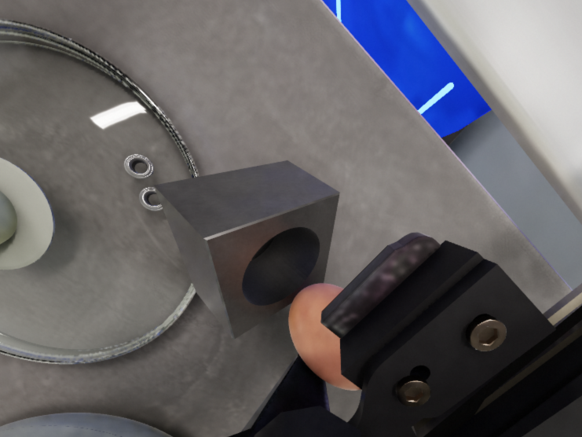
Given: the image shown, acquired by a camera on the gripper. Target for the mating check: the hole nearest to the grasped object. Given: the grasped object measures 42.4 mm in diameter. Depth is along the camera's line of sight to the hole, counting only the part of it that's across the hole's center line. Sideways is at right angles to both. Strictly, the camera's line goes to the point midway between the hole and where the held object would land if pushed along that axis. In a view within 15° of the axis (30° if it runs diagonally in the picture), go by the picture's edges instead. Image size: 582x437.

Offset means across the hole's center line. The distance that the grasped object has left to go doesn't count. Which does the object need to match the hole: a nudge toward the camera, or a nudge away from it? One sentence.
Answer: It needs a nudge toward the camera.
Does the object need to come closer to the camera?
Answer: Yes.
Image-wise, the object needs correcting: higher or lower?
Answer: Higher
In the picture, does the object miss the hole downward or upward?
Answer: It misses downward in the picture.
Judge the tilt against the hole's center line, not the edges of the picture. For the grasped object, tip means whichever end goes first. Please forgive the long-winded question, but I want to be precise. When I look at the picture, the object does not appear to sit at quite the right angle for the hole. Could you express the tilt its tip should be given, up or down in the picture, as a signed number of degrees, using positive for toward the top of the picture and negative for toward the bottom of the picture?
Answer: -8°
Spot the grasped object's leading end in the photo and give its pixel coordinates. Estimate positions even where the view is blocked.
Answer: (303, 292)
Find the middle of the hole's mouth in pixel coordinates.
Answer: (285, 268)
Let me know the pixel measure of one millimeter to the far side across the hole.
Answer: 1.2
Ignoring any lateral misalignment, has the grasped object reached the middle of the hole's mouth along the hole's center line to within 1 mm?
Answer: Yes
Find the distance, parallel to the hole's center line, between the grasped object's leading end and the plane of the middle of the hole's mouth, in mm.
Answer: 1 mm
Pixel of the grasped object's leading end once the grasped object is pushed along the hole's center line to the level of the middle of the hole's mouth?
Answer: (302, 291)
